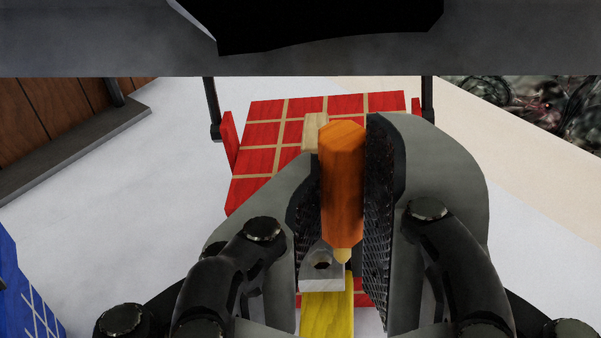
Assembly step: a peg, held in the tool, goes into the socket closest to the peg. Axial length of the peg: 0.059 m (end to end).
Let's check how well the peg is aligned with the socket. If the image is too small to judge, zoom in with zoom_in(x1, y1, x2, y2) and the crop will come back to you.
zoom_in(270, 190, 400, 320)
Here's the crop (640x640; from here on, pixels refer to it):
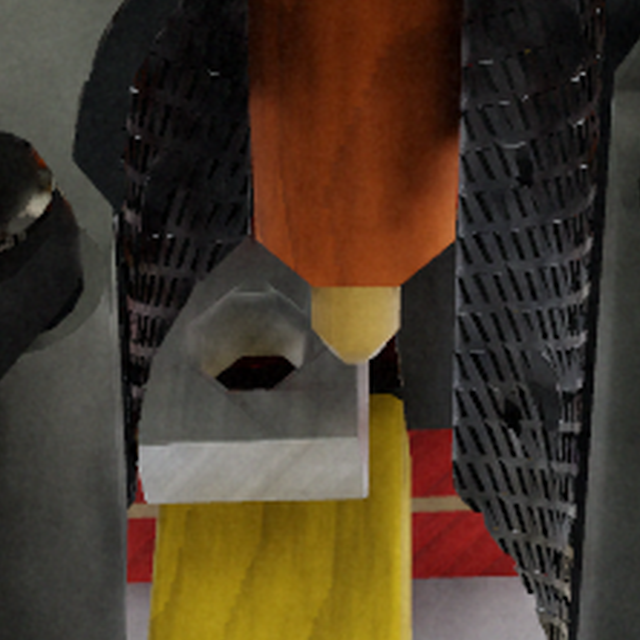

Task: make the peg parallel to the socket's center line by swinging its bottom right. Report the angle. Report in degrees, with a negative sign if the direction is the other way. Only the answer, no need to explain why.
4

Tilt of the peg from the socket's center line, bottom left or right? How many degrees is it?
4 degrees left

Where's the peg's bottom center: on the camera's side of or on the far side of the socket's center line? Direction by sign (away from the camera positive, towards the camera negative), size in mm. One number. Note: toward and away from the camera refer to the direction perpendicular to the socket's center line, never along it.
-4.2

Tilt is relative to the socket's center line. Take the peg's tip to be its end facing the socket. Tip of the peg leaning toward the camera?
No

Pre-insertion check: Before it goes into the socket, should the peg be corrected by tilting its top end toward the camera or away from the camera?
Its top end should be tilted 5° away from the camera.
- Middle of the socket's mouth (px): (250, 341)
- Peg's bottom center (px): (355, 346)
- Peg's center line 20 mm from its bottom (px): (354, 168)
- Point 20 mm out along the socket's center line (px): (217, 150)
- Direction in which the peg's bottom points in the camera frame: [0.06, 0.70, 0.71]
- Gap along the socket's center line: 2.7 mm
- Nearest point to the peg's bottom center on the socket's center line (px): (246, 316)
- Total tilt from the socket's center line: 7 degrees
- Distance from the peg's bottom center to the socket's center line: 8.4 mm
